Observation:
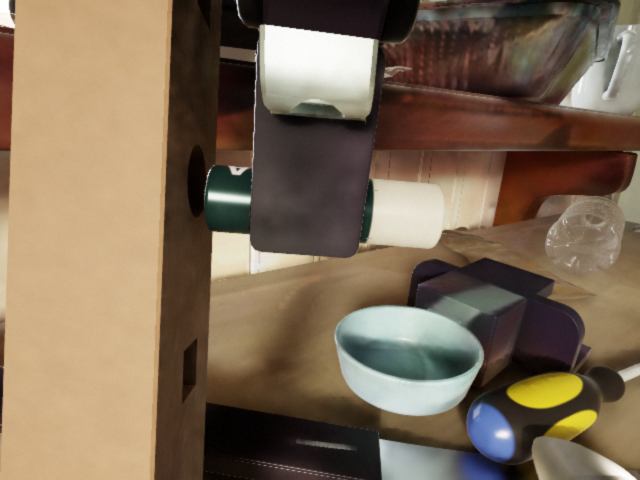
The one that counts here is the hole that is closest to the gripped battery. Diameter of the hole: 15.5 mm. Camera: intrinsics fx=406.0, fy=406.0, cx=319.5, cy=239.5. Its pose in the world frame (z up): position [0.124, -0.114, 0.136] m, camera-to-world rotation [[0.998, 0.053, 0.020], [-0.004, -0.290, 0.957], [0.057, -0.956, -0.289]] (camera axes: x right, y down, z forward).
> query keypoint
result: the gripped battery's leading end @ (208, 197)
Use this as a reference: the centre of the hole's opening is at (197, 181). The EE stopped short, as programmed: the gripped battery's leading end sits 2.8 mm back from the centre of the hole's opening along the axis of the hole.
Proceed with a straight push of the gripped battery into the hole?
No. Swing the gripped battery's tail end 2° toward the top of the picture, pivoting on its leading end. Move the gripped battery 3 mm toward the top of the picture and 2 mm to the far side. Then guide it straight in.

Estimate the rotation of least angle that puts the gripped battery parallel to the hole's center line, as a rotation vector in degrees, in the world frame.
[0, -2, 0]

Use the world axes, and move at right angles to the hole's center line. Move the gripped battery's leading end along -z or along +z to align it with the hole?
+z
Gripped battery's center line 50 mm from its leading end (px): (438, 217)
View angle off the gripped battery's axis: 78°
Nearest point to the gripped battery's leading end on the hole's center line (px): (210, 182)
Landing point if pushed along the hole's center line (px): (195, 197)
